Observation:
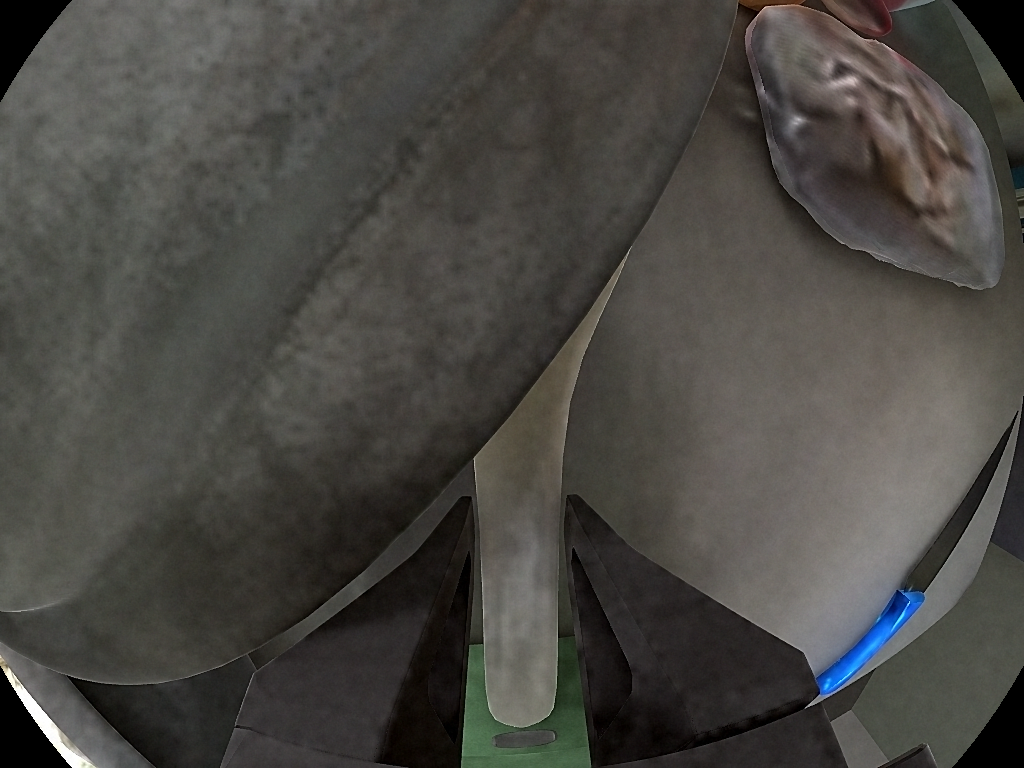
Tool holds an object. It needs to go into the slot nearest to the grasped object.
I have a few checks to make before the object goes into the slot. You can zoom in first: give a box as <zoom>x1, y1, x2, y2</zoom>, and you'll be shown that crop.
<zoom>400, 528, 640, 768</zoom>
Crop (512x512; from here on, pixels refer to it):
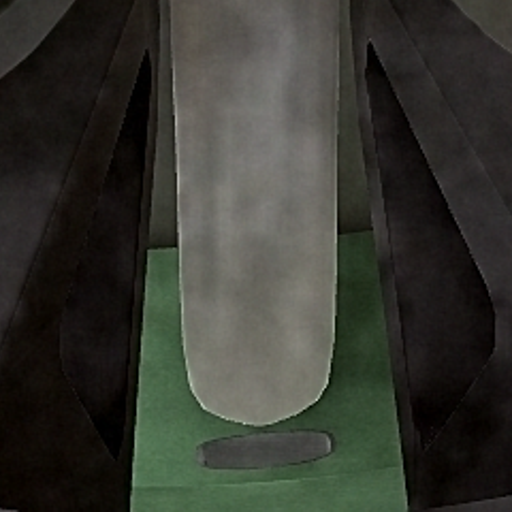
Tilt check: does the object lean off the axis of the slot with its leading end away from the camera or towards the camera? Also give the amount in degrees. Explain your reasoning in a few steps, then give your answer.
If it were straight, the object would be seen about 32° from end-on
It's seen about 31° from end-on
Its rear end leans 32 - 31 = 1° towards the camera, so its leading end points away from the camera
So: 1° away
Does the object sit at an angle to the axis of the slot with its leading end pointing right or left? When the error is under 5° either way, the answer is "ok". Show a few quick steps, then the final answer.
Leading end at [259, 409]
50 mm back along its center line: [258, 254]
If it were straight, that would be at [241, 251]
The difference has a component of 17.0 px right
At about 6.4 px/mm, that's 17.0 / 6.4 = 2.7 mm
Its rear end leans asin(2.7 / 50) = 3° that way, so its leading end points left
So: ok
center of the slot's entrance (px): [265, 450]
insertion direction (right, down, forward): [0.07, 0.98, 0.18]
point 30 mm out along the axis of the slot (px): [256, 378]
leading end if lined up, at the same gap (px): [260, 408]
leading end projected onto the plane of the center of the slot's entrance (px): [264, 451]
